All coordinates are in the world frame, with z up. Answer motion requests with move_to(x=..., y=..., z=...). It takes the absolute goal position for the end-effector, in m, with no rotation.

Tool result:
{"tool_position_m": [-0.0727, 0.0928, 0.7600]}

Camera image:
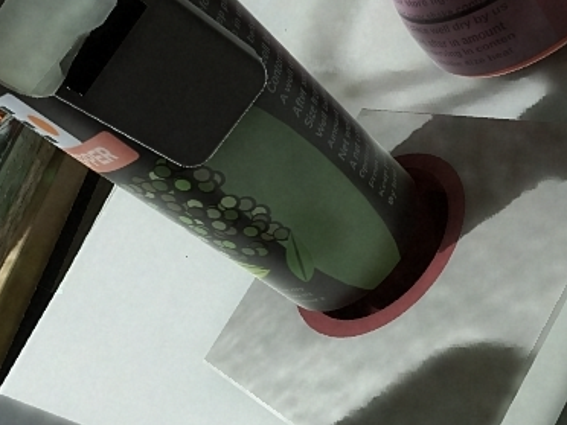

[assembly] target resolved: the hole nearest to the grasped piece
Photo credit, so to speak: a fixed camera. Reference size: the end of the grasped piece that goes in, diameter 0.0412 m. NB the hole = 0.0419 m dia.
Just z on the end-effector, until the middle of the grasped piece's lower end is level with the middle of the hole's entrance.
move_to(x=-0.0727, y=0.0928, z=0.7574)
